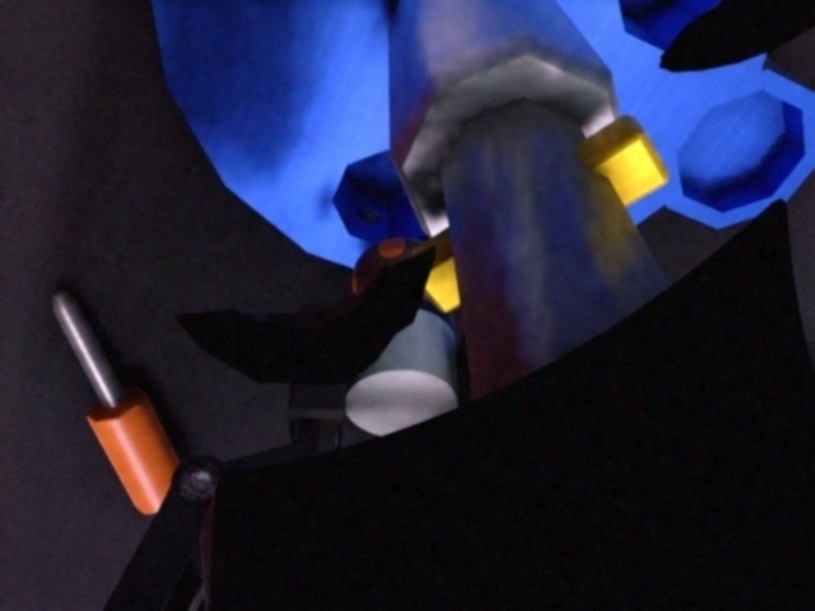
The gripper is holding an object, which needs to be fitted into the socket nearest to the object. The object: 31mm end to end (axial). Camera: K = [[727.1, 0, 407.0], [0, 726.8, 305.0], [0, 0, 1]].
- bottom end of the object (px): (402, 270)
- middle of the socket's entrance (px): (387, 200)
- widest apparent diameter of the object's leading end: 97 px
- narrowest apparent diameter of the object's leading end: 70 px
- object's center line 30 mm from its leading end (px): (401, 401)
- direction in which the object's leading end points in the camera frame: [0.00, -0.72, 0.69]
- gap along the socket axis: 6 mm
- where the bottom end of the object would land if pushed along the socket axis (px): (401, 254)
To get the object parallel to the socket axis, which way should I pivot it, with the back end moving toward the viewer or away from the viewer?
toward
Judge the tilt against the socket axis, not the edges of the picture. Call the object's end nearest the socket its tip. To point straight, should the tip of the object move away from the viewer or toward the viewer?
away
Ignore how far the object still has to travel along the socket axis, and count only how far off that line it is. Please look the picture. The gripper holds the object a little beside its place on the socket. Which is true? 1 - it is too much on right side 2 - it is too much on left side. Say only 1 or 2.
1
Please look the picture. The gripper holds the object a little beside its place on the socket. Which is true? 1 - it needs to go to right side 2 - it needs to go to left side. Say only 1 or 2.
2
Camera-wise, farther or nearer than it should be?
Farther
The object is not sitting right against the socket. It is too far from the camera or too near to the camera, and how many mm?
Too far from the camera, by 12 mm.
